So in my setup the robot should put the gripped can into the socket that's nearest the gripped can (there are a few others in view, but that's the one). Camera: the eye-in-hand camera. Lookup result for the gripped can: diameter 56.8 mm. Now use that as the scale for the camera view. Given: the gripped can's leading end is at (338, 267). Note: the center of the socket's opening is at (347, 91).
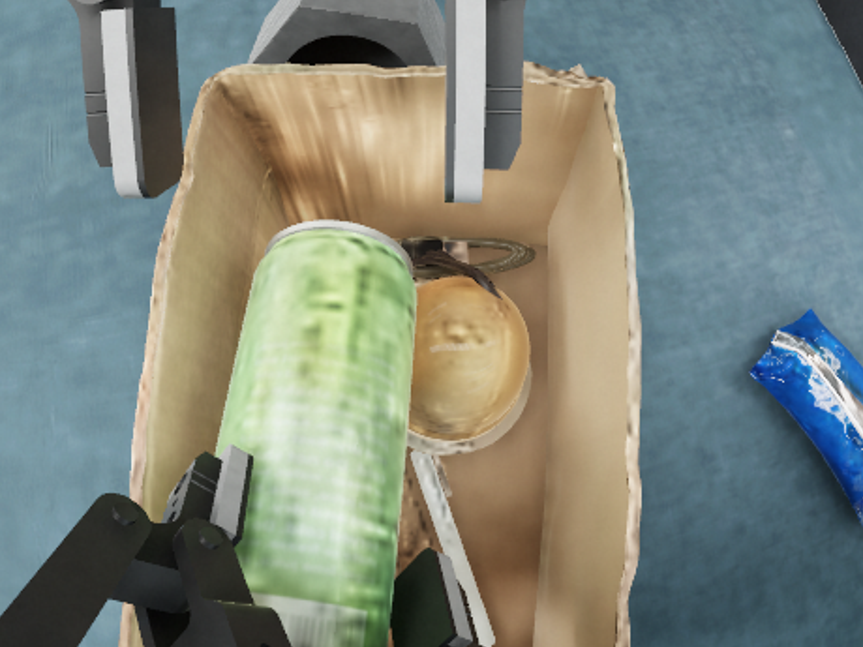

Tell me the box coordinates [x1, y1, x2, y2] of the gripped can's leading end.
[264, 220, 413, 306]
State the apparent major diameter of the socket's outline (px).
136 px
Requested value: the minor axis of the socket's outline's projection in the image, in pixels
105 px
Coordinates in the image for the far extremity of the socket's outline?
(339, 141)
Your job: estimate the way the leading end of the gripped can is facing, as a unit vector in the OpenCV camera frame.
[0.11, -0.77, 0.62]
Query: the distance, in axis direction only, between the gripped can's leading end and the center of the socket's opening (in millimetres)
92.2 mm
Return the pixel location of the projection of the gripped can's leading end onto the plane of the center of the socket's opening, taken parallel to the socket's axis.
(365, 102)
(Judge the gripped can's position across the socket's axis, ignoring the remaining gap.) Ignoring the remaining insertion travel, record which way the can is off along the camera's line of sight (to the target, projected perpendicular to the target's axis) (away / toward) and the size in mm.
Away, 4.3 mm
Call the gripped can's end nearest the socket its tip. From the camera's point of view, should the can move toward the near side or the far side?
Toward the near side.
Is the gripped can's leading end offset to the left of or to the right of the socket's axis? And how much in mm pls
Right, 8.5 mm
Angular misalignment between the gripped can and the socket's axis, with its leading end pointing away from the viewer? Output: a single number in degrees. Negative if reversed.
-2.5
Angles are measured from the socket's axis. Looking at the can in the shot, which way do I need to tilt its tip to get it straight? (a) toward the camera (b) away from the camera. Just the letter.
b
